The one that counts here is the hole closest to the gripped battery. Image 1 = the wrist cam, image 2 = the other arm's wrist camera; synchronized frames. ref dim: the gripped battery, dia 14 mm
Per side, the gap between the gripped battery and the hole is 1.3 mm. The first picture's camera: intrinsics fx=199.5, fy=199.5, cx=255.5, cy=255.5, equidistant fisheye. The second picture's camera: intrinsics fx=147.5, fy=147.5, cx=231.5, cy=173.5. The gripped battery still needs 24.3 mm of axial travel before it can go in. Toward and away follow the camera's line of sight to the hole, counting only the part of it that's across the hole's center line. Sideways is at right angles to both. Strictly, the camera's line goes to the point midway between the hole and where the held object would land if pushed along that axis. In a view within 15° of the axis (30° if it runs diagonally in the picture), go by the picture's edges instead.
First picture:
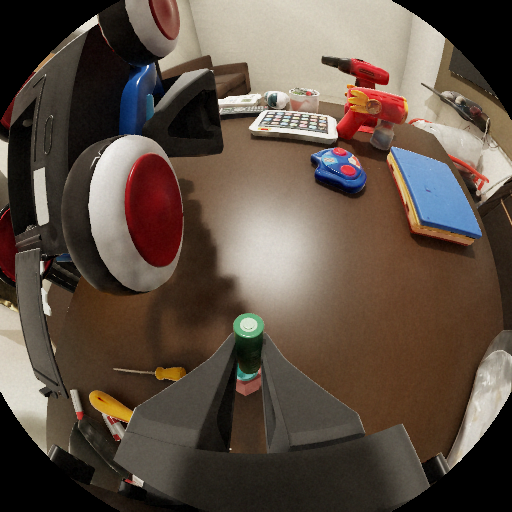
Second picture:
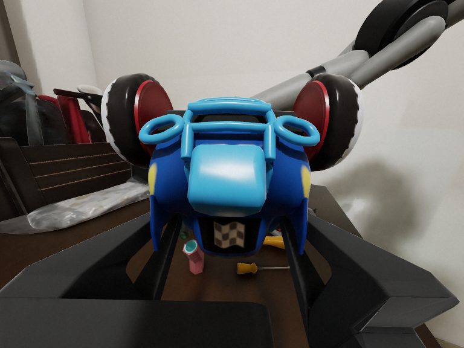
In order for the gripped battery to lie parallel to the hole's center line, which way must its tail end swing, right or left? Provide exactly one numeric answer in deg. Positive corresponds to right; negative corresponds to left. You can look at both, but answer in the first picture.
+1

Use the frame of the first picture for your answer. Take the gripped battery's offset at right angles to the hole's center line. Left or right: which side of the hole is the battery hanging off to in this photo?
right

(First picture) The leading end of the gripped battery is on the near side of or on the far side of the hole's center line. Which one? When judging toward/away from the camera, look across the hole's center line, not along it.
Near side

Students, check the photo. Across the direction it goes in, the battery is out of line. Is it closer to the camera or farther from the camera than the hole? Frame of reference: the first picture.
Closer

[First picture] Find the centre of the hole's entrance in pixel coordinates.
(245, 368)

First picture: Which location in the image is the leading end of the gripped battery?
(249, 364)

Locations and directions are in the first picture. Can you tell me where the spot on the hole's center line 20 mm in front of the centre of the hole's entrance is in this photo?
(244, 359)

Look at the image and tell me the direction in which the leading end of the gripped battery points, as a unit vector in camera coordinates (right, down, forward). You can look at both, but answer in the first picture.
[-0.02, 0.80, 0.60]

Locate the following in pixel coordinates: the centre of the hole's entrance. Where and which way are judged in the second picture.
(190, 246)

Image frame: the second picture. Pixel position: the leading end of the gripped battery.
(185, 235)

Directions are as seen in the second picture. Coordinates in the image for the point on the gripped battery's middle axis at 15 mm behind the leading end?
(182, 230)

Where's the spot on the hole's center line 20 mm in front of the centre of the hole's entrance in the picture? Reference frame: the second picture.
(186, 240)

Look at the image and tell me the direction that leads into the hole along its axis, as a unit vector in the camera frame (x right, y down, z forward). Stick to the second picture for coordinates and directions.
[0.10, 0.74, 0.66]

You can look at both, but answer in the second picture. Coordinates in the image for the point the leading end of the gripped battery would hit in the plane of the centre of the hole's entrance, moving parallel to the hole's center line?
(189, 242)

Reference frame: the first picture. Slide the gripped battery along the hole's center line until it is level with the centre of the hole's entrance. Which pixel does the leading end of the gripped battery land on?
(249, 376)
